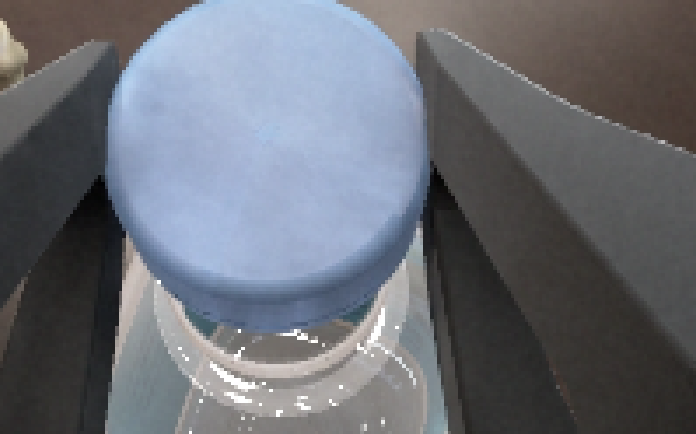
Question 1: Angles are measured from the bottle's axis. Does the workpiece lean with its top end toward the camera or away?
toward
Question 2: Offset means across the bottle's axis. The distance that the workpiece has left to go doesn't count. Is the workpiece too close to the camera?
No.
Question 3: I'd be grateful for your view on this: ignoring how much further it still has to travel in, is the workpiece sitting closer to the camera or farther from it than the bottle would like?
farther
